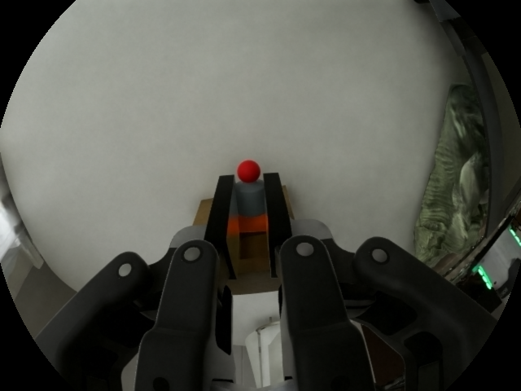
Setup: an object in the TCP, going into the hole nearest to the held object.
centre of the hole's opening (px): [256, 236]
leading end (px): [253, 222]
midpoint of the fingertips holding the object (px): [250, 195]
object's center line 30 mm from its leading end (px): [247, 162]
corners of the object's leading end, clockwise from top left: [239, 212], [268, 211], [270, 232], [236, 234]
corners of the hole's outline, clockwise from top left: [235, 222], [276, 216], [282, 253], [232, 260]
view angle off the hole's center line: 44°
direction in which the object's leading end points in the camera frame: [0.06, 0.88, 0.47]
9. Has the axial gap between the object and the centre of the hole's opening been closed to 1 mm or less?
no
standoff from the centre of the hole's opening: 5.3 mm
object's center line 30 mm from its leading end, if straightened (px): [237, 166]
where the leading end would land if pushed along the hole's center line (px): [255, 229]
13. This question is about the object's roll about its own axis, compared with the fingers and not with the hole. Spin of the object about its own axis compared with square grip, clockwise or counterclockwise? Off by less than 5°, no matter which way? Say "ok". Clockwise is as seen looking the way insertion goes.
ok
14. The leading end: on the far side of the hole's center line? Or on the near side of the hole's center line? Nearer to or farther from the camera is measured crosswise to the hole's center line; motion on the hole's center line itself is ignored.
far side
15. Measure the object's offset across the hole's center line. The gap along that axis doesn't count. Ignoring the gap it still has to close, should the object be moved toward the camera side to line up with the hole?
Yes
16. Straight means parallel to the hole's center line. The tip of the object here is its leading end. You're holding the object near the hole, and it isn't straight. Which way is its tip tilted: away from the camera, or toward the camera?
toward
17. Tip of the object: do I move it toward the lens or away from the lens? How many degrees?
Away from the lens, 5°
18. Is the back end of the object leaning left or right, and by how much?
Right, 8°
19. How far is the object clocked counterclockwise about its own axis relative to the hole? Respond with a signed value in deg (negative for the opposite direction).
0
